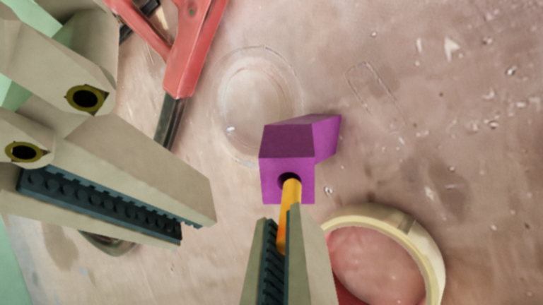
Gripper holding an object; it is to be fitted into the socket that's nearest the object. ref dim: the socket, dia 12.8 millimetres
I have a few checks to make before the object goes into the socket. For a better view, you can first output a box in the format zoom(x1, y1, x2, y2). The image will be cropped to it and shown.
zoom(230, 140, 330, 240)
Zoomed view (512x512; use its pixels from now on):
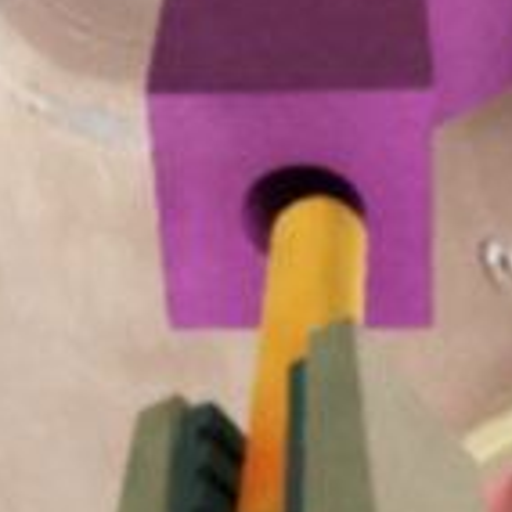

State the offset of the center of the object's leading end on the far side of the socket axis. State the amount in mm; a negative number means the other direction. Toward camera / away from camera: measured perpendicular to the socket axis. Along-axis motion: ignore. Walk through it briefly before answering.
Leading end at (320, 222), socket at (303, 216)
Gap along the axis ≈ 4.9 mm
Pushed straight in, it lands at (321, 193)
Its miss has a component of 23.8 px closer to the camera
Scale that way ≈ 7.99 px/mm
Offset = 23.8 / 7.99 = 3.0 mm
Answer: -3.0

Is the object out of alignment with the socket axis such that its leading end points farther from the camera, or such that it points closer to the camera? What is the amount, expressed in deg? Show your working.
If it were straight, the object would be seen about 36° from end-on
It's seen about 35° from end-on
Its back end leans 36 - 35 = 1° closer to the camera, so its leading end points farther from the camera
Answer: 1 degree farther

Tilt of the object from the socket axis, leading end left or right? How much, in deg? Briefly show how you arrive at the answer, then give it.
Leading end at (320, 222)
10 mm back along its center line: (315, 283)
If it were straight, that would be at (319, 285)
The difference has a component of 4.1 px left
At about 10.7 px/mm, that's 4.1 / 10.7 = 0.4 mm
Its back end leans asin(0.4 / 10) = 2° that way, so its leading end points right
Answer: 2 degrees right

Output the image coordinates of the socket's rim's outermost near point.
(304, 164)

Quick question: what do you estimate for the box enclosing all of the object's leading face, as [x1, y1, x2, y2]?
[280, 188, 360, 254]

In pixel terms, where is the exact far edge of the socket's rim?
(302, 266)

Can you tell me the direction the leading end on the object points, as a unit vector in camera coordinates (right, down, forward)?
[0.11, -0.49, 0.86]
